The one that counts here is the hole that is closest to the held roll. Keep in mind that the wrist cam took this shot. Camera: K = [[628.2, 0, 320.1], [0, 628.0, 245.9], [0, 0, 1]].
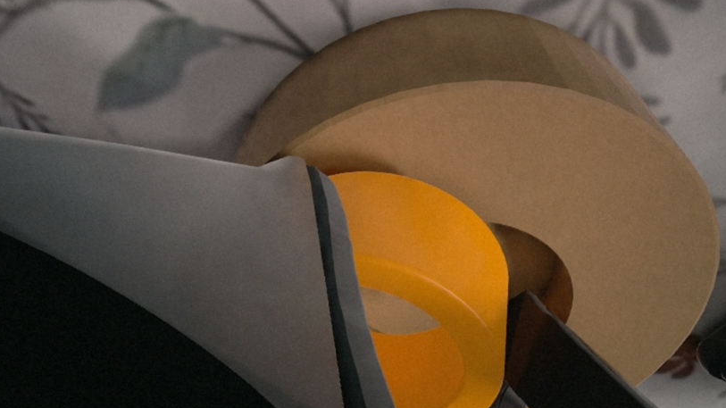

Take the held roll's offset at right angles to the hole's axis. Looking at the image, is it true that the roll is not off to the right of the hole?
Yes
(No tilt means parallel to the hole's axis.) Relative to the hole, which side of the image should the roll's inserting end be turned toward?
Left
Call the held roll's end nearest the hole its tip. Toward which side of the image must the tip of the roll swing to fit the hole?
Left
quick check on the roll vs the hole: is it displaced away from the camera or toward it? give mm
toward the camera, 16 mm
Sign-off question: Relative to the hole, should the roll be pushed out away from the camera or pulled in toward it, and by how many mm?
Out away from the camera, 16 mm
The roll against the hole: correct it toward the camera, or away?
away
